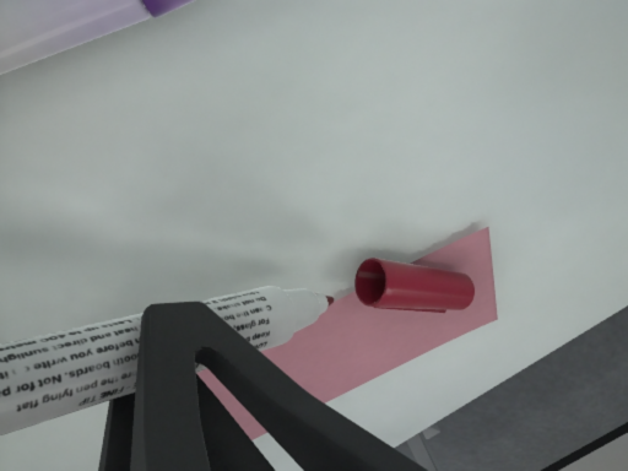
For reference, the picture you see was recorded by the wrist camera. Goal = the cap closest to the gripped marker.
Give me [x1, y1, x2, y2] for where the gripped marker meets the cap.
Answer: [230, 210, 440, 420]
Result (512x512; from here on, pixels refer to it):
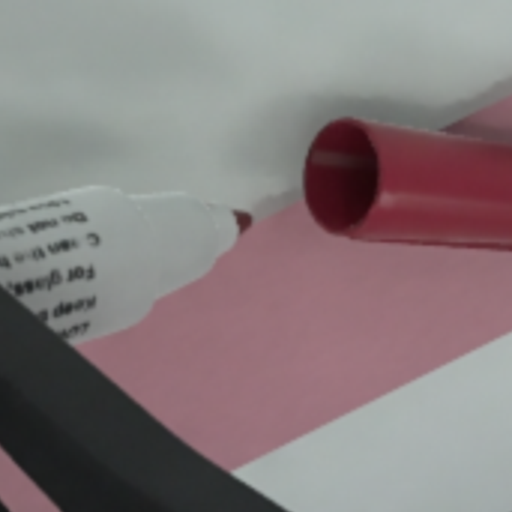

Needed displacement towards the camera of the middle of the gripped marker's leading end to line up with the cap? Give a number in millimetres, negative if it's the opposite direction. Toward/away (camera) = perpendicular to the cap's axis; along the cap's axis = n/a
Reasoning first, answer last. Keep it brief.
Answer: Leading end at [252, 217], cap at [340, 176]
Gap along the axis ≈ 13.4 mm
Pushed straight in, it lands at [331, 224]
Its miss has a component of 5.5 px farther from the camera
Scale that way ≈ 5.15 px/mm
Offset = 5.5 / 5.15 = 1.1 mm
Final answer: 1.1

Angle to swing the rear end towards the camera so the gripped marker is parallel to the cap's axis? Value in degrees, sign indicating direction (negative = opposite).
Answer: -11

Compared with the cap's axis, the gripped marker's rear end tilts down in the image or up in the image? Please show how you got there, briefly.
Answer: Leading end at [252, 217]
30 mm back along its center line: [77, 265]
If it were straight, that would be at [46, 202]
The difference has a component of 58.9 px down in the image
At about 9.01 px/mm, that's 58.9 / 9.01 = 6.5 mm
Its rear end leans asin(6.5 / 30) = 13° that way, so its leading end points up in the image
Final answer: down

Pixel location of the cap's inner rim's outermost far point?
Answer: [306, 173]

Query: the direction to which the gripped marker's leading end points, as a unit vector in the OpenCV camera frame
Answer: [0.67, -0.10, 0.74]

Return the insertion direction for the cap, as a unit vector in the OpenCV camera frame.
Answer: [0.80, 0.12, 0.59]
